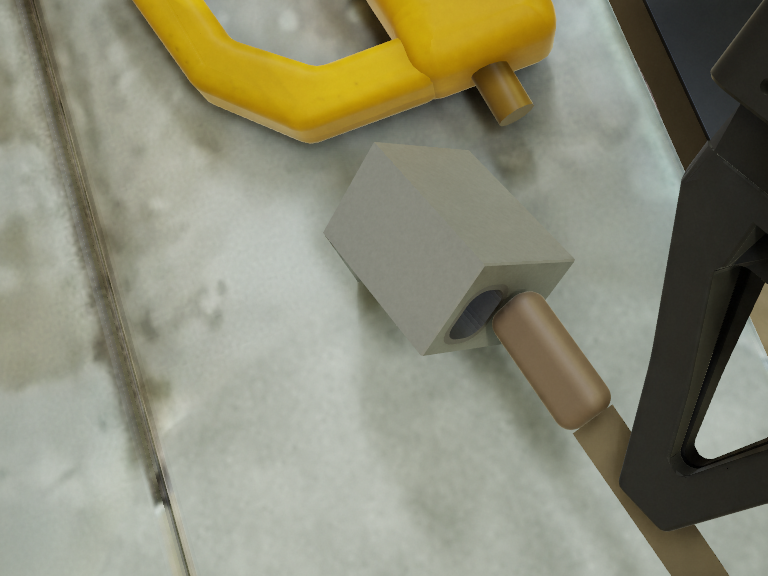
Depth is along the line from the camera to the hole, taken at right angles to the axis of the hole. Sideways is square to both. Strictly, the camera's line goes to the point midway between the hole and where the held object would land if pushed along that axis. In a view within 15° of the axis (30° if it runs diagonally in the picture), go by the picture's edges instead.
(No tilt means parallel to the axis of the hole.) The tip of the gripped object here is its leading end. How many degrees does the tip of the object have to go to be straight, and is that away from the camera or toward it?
11°, away from the camera

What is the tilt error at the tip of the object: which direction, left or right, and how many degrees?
Right, 6°

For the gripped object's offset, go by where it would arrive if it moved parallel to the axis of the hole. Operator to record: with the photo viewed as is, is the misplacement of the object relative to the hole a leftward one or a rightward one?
Rightward

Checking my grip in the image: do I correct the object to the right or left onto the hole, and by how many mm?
Left, 7.9 mm

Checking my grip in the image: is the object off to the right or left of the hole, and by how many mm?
Right, 7.9 mm
